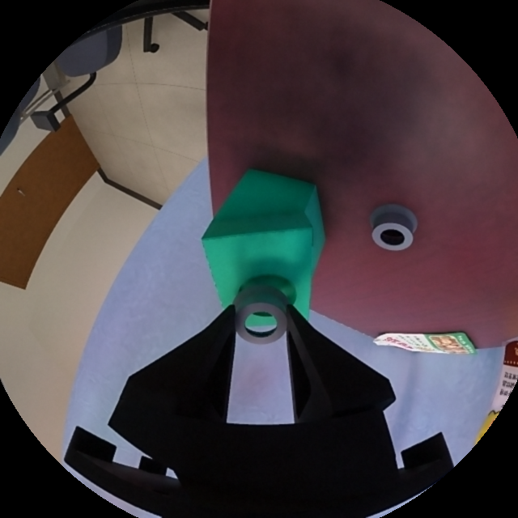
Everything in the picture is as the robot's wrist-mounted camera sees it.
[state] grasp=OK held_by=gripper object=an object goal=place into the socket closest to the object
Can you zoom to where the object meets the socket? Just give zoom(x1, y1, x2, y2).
zoom(200, 250, 330, 380)
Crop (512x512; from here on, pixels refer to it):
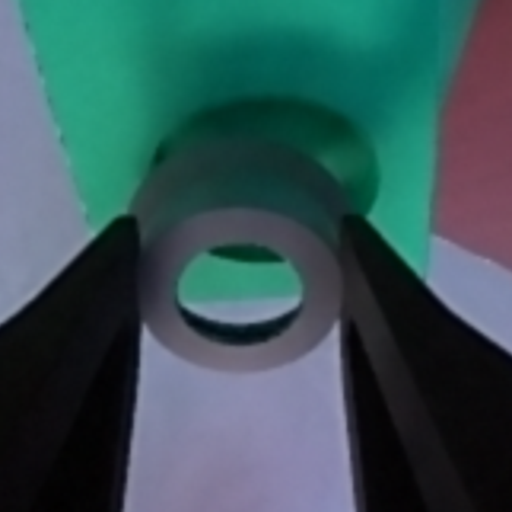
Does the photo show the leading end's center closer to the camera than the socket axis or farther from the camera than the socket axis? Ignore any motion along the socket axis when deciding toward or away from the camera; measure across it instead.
farther
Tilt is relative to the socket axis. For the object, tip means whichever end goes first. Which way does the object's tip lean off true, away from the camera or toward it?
Away
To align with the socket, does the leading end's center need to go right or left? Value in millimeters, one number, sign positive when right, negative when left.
+4
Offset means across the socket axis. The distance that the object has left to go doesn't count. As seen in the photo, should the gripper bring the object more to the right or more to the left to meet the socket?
It should bring it more to the right.
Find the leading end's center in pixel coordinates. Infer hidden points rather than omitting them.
(240, 241)
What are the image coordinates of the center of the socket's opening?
(264, 187)
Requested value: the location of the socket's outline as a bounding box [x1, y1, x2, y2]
[148, 94, 380, 263]
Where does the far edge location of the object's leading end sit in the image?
(241, 331)
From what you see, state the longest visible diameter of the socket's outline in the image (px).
232
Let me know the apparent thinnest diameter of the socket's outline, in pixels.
168
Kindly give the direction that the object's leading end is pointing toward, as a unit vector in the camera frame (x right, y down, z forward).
[0.02, -0.31, 0.95]
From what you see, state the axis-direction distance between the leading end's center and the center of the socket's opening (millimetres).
8
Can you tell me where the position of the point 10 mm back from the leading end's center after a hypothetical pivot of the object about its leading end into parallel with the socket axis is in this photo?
(239, 289)
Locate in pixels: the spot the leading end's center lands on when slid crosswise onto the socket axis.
(265, 221)
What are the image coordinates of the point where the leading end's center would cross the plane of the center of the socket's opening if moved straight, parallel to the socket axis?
(240, 207)
